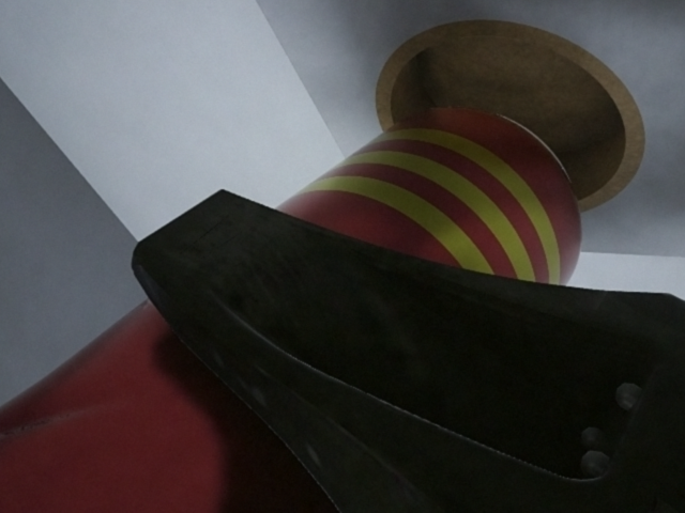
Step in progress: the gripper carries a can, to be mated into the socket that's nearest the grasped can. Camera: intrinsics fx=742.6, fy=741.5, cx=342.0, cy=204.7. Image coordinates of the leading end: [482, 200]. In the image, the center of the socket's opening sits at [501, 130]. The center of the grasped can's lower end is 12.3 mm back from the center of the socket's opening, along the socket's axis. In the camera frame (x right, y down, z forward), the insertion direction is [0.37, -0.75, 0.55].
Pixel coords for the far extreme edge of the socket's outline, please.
[476, 198]
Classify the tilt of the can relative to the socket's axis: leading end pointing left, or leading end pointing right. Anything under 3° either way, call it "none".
Right
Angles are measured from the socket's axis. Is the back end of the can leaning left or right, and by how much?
Left, 14°
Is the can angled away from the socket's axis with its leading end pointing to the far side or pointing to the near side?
Far side
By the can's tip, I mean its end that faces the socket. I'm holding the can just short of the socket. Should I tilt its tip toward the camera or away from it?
Toward the camera.
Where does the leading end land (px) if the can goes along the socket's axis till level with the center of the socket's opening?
[494, 165]
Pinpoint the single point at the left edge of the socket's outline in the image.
[391, 94]
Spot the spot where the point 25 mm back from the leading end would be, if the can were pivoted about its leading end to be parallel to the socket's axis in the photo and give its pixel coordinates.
[453, 279]
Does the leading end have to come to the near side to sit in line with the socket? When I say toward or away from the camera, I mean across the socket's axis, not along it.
Yes
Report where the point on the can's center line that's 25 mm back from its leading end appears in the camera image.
[436, 246]
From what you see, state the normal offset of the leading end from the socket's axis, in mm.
13
